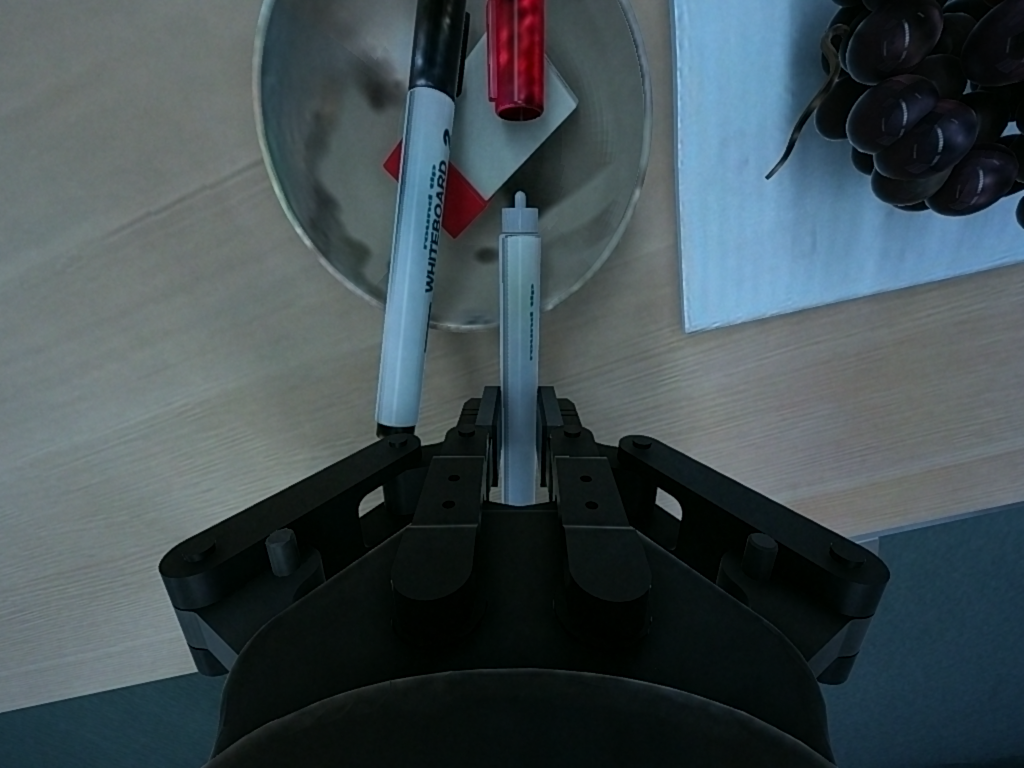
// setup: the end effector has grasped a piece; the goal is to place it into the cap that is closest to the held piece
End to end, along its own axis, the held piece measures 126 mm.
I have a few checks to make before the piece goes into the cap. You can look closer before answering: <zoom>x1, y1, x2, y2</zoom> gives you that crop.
<zoom>390, 60, 690, 360</zoom>
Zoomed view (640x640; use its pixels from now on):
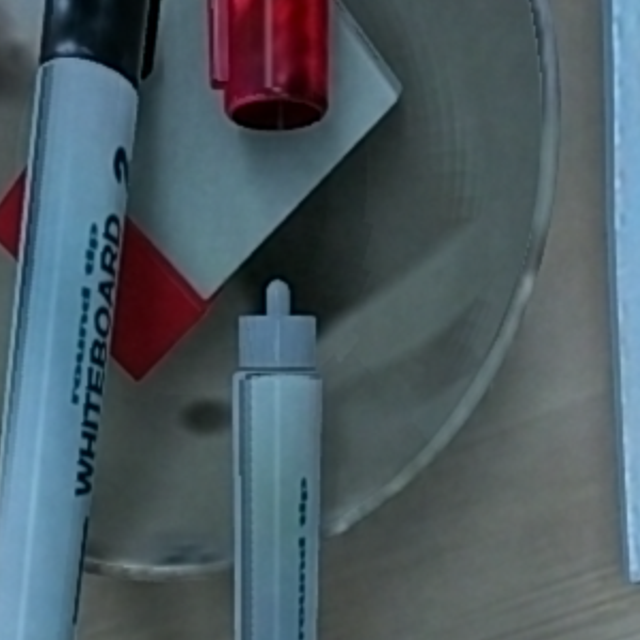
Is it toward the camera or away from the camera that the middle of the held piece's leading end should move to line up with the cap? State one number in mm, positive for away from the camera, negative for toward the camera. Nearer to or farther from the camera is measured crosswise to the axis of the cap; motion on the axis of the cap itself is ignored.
2
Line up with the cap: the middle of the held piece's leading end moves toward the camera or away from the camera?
Away
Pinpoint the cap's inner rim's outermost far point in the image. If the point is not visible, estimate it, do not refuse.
[276, 130]
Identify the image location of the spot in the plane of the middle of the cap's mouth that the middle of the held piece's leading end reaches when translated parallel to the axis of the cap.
[276, 111]
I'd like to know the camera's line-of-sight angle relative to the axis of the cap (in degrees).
74°
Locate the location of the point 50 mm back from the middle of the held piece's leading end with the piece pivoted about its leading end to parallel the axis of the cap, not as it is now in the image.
[280, 614]
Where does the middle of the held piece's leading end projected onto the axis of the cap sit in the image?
[277, 282]
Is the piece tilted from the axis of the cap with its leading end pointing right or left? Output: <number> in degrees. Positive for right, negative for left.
1
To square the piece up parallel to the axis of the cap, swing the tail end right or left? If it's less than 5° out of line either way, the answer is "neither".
neither
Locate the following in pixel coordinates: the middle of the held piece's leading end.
[277, 280]
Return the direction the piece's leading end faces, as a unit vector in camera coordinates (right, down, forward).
[0.00, -0.94, -0.35]
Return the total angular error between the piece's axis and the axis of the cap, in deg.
4°
